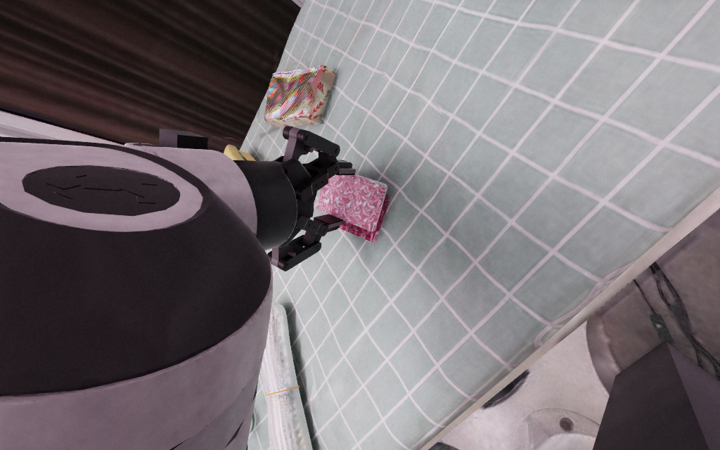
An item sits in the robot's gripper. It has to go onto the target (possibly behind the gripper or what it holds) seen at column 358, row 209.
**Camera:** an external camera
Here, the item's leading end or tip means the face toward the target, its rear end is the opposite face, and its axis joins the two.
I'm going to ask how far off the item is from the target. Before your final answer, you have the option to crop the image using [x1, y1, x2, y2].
[290, 130, 430, 270]
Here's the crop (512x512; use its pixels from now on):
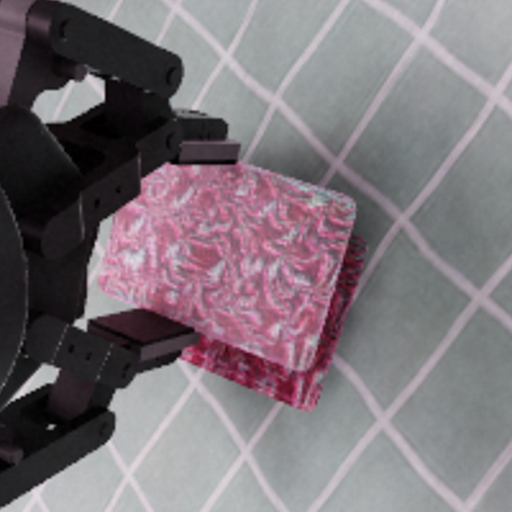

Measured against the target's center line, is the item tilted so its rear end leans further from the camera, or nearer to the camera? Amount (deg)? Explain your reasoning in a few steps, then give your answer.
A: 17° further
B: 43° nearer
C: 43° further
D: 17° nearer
If it were straight, the item would be seen about 47° from end-on
It's seen about 30° from end-on
Its rear end leans 47 - 30 = 17° nearer to the camera, so its leading end points further from the camera
So: D

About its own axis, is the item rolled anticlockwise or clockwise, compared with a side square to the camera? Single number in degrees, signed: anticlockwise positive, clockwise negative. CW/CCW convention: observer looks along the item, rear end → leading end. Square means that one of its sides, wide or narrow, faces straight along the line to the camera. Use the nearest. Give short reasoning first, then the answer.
Across its leading end, its midline runs from [196, 330] to [226, 226]
Square to the camera, that would run from [208, 333] to [214, 223]
So it's rolled about 15° clockwise
So: -15

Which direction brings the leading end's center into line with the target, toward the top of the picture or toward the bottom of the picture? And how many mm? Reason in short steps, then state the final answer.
Leading end at [211, 278], target at [250, 289]
Gap along the axis ≈ 19.4 mm
Pushed straight on, it lands at [251, 289]
Its miss has a component of 0.2 px toward the bottom of the picture
Scale that way ≈ 2.95 px/mm
Offset = 0.2 / 2.95 = 0.1 mm
So: Up, 0.1 mm

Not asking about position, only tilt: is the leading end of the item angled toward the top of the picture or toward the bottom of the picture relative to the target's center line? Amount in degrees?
Up, 6°
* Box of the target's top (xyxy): [149, 182, 371, 412]
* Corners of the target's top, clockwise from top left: [198, 182], [371, 239], [311, 412], [149, 330]
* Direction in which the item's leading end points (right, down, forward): [0.47, -0.03, 0.88]
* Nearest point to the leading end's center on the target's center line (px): [210, 278]
